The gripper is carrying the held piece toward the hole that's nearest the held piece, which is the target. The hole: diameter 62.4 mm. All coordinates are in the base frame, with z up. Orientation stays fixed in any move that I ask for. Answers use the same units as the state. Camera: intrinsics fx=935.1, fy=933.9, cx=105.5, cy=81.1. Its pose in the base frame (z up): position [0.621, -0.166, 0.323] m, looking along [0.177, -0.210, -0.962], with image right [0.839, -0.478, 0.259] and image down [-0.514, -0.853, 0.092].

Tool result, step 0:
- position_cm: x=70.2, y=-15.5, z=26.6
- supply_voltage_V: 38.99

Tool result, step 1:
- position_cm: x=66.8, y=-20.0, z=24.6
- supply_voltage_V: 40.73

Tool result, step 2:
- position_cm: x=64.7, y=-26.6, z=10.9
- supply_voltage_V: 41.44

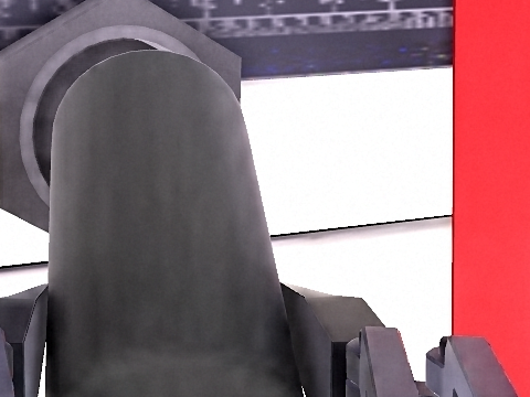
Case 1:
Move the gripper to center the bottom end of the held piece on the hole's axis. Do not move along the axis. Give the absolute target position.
x=64.3, y=-26.5, z=10.9
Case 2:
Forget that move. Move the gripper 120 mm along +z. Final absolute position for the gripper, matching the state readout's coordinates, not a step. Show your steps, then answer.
Now at x=64.7, y=-26.6, z=10.9
Move by x=0.0, y=0.0, z=12.0
x: 64.7 + 0.0 = 64.7
y: -26.6 + 0.0 = -26.6
z: 10.9 + 12.0 = 22.9
Answer: x=64.7, y=-26.6, z=22.9
